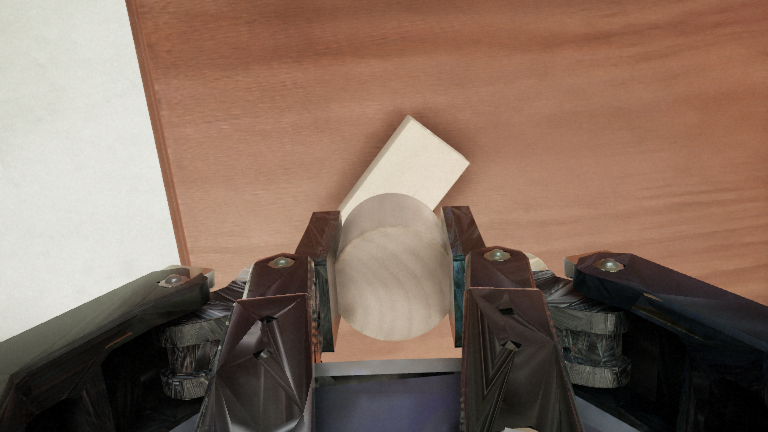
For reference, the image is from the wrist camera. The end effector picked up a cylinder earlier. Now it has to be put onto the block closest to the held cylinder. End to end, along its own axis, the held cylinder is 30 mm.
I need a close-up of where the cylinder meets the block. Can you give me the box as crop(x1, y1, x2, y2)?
crop(210, 20, 540, 350)
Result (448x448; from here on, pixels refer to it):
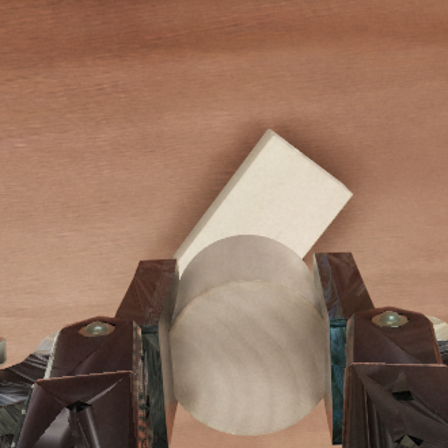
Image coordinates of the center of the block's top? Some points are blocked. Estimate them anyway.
(250, 248)
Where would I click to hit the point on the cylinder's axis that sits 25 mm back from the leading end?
(247, 350)
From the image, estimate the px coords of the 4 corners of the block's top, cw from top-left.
(273, 133), (354, 194), (228, 354), (147, 301)
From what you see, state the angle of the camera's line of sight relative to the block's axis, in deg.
17 degrees
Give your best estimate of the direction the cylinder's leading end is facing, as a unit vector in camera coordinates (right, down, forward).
[0.01, -0.29, 0.96]
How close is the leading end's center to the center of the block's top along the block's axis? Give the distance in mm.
64.8 mm
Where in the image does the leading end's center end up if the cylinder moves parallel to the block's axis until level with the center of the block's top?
(228, 222)
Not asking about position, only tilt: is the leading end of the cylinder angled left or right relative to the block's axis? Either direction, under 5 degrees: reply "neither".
neither
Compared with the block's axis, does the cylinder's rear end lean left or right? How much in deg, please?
Left, 4 degrees
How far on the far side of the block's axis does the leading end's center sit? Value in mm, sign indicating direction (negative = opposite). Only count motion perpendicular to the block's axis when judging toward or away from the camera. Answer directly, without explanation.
-9.0
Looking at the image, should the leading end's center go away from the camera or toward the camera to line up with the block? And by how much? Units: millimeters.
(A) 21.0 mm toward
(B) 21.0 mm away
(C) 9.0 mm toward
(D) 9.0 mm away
D
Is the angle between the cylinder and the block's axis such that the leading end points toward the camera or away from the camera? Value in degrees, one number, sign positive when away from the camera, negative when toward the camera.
1
